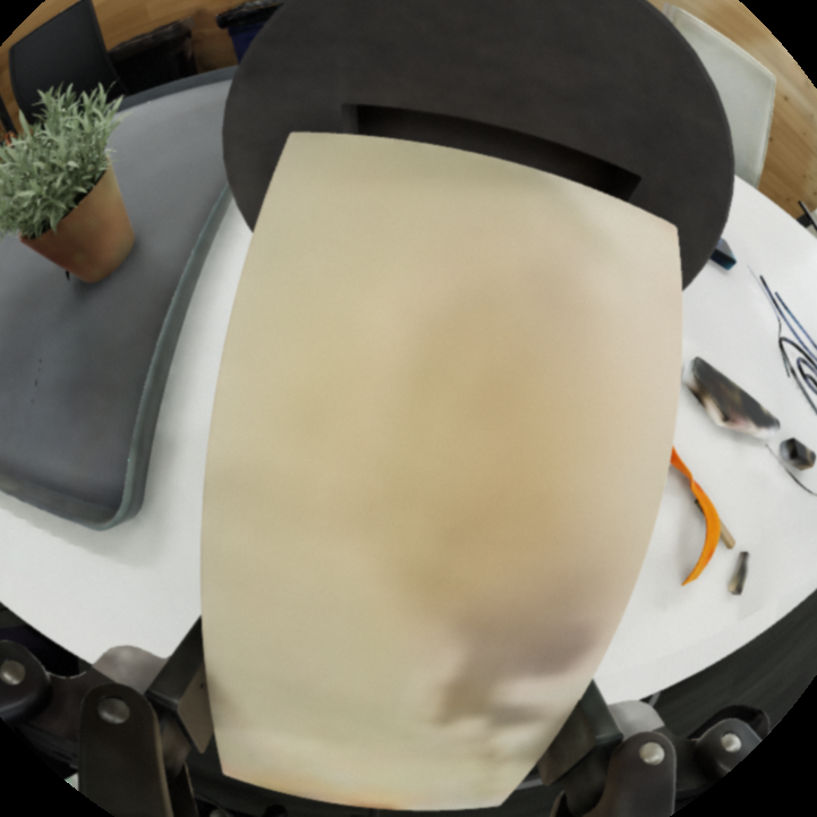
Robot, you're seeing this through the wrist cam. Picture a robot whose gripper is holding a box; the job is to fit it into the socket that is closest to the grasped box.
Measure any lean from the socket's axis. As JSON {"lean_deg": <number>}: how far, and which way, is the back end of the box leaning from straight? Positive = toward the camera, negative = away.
{"lean_deg": -19}
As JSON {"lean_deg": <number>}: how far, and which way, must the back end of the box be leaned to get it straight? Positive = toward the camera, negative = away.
{"lean_deg": 19}
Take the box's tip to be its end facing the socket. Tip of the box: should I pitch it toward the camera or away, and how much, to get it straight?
Away, 19°
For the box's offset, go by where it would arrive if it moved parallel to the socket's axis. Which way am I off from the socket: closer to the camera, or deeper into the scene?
Closer to the camera.
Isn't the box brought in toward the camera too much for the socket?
Yes
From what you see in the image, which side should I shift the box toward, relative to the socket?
The right
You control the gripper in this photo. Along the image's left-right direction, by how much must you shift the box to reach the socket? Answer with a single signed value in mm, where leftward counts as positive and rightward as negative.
-1 mm
